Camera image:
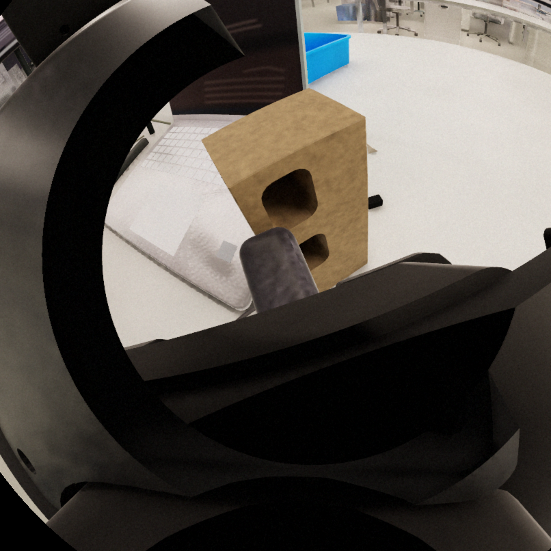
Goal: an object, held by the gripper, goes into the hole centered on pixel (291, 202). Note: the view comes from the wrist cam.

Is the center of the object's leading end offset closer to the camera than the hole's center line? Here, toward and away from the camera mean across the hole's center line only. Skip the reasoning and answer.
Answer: No

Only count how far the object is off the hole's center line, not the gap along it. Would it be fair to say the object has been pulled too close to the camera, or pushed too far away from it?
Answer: pushed

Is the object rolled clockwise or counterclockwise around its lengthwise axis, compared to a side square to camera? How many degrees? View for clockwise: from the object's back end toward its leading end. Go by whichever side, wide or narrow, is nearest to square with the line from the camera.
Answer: 7° counterclockwise

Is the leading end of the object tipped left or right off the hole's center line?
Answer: Right

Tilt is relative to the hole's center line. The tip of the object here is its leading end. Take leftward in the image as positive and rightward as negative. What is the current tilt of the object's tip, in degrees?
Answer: -12°

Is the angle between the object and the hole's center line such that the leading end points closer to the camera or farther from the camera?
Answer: Closer
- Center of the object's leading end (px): (268, 243)
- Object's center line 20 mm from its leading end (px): (280, 276)
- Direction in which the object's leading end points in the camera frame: [-0.37, -0.82, 0.44]
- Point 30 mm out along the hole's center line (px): (321, 237)
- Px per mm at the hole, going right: 1.8

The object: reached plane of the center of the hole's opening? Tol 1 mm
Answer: No
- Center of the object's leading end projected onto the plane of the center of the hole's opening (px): (260, 231)
